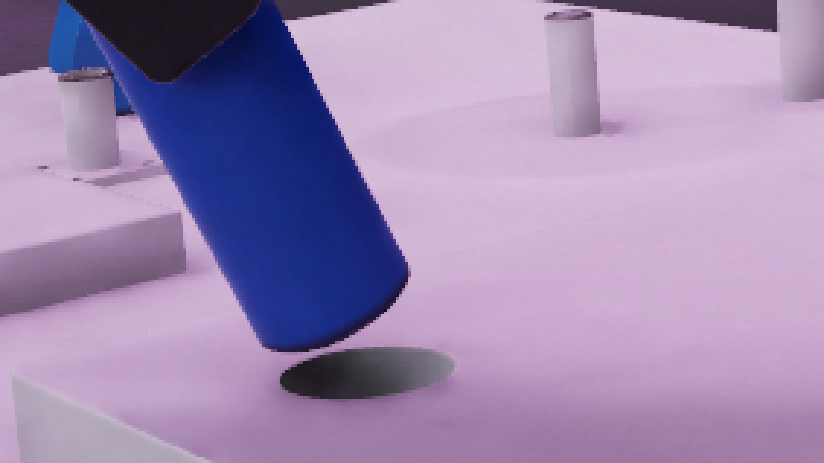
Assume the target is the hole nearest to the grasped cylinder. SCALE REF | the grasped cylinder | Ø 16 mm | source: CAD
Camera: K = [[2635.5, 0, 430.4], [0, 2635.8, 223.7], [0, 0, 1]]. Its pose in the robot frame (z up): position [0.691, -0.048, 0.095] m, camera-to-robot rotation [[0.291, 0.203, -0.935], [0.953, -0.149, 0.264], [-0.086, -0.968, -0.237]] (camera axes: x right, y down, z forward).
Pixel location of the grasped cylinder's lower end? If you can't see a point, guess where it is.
(335, 306)
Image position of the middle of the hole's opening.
(367, 370)
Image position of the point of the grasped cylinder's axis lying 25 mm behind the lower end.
(219, 85)
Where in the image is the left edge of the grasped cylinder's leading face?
(260, 340)
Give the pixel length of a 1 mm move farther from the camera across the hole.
3.0
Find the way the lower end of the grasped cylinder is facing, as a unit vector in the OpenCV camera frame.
[0.41, 0.82, 0.40]
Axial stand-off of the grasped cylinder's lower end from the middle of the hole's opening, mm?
7.4 mm
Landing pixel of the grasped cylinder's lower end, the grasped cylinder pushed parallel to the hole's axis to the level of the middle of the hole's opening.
(343, 381)
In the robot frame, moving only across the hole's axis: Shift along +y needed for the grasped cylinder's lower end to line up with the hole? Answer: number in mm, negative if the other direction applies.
3.1
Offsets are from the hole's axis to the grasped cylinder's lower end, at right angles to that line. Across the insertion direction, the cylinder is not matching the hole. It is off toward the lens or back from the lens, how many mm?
Toward the lens, 2.9 mm.
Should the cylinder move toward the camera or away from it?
away
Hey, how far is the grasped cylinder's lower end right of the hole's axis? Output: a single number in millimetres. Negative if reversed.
-2.5
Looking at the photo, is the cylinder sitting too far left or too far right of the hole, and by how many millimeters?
Too far left, 2.5 mm
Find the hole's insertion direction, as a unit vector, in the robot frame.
[0.00, 0.00, -1.00]
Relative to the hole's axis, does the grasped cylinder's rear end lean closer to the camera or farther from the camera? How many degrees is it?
Closer, 10 degrees
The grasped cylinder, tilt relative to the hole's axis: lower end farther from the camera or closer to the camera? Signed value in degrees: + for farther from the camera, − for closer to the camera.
10
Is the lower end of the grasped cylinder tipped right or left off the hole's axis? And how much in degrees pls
Right, 20 degrees
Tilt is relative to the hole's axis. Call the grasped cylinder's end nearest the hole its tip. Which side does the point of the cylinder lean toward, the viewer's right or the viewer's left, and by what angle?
The viewer's right, 20°
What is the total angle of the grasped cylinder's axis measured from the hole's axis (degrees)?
23 degrees
